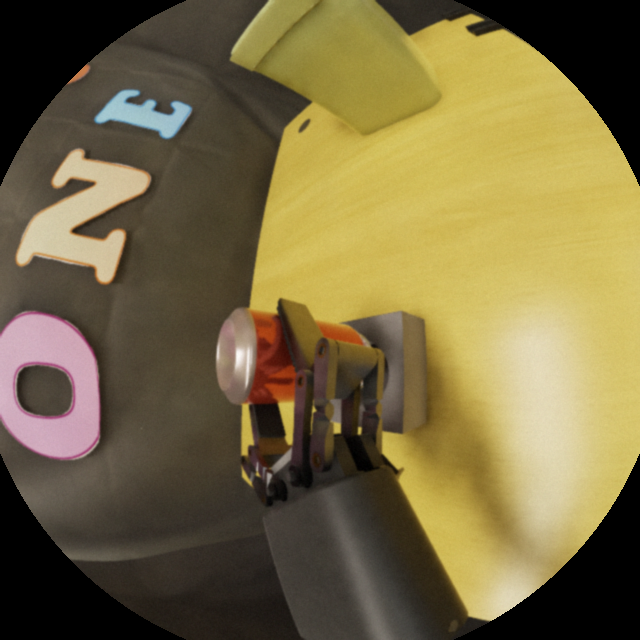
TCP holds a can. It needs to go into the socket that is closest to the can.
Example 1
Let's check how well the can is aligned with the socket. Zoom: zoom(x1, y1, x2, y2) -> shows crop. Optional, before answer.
zoom(150, 210, 450, 510)
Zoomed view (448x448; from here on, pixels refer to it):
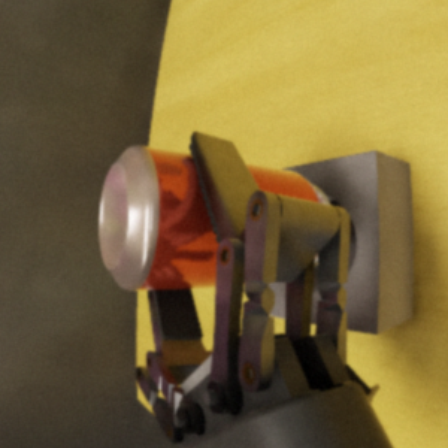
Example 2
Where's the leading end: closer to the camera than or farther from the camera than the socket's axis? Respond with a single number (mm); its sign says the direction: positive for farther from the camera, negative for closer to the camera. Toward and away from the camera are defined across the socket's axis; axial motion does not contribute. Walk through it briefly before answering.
Leading end at x=300, y=226, socket at x=314, y=244
Gap along the axis ≈ 25.7 mm
Pushed straight in, it lands at x=326, y=227
Its miss has a component of 11.4 px closer to the camera
Scale that way ≈ 1.17 px/mm
Offset = 11.4 / 1.17 = 9.7 mm
Answer: -9.7
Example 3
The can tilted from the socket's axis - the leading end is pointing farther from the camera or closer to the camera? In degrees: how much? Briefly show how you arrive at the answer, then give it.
If it were straight, the can would be seen about 41° from end-on
It's seen about 44° from end-on
Its back end leans 44 - 41 = 3° farther from the camera, so its leading end points closer to the camera
Answer: Closer, 3°
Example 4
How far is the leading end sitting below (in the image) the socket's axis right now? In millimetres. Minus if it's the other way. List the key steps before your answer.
Leading end at x=300, y=226, socket at x=314, y=244
Gap along the axis ≈ 25.7 mm
Pushed straight in, it lands at x=326, y=227
Its miss has a component of 17.0 px up in the image
Scale that way ≈ 1.48 px/mm
Offset = 17.0 / 1.48 = 11.5 mm
Answer: -11.5
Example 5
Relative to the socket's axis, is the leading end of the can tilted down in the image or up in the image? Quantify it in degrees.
0°
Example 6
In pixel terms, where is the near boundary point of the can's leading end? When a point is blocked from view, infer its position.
x=334, y=225
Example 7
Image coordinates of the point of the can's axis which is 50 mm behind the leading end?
x=233, y=223
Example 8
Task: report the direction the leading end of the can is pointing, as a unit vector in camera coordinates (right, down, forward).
[0.79, 0.14, 0.60]
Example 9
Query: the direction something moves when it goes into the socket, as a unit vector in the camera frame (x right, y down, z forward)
[0.75, 0.15, 0.65]
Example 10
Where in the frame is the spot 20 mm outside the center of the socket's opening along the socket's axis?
x=294, y=244
